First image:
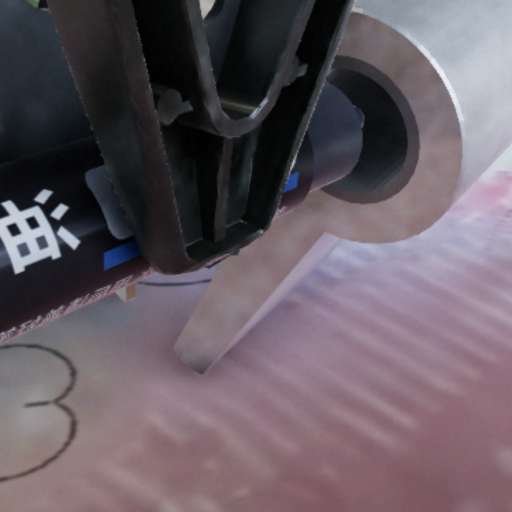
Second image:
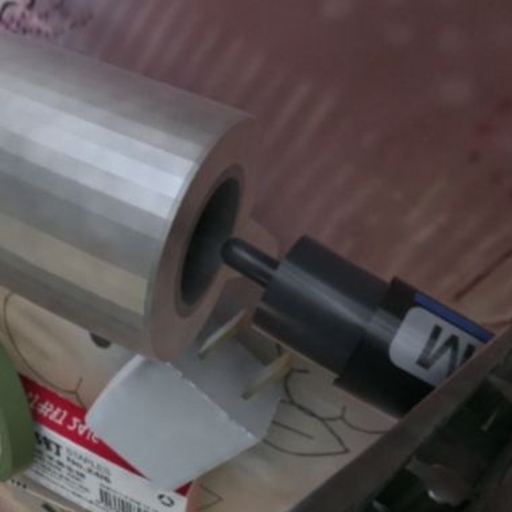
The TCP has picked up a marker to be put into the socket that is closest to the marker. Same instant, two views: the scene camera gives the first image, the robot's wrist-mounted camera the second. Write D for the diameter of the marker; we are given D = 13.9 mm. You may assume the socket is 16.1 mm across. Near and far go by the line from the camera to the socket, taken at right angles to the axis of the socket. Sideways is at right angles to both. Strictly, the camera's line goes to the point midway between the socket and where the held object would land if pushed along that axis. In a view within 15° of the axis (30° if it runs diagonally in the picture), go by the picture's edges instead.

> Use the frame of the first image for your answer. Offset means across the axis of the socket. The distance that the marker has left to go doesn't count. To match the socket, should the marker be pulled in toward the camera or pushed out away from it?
Pushed out
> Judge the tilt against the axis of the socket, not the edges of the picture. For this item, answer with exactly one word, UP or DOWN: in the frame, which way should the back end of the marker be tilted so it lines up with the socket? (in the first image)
DOWN
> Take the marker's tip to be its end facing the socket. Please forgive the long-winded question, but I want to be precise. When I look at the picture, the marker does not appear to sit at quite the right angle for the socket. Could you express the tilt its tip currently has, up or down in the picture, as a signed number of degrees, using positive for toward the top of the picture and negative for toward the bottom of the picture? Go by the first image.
-10°
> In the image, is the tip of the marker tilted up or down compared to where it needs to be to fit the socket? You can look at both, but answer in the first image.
down
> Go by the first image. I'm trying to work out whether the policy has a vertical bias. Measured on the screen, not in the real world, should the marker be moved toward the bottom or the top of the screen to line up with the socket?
Bottom
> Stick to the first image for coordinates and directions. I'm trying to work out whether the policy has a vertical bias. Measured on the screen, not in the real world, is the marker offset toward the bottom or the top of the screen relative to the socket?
Top
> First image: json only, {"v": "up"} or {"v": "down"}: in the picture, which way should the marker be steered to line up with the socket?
{"v": "down"}
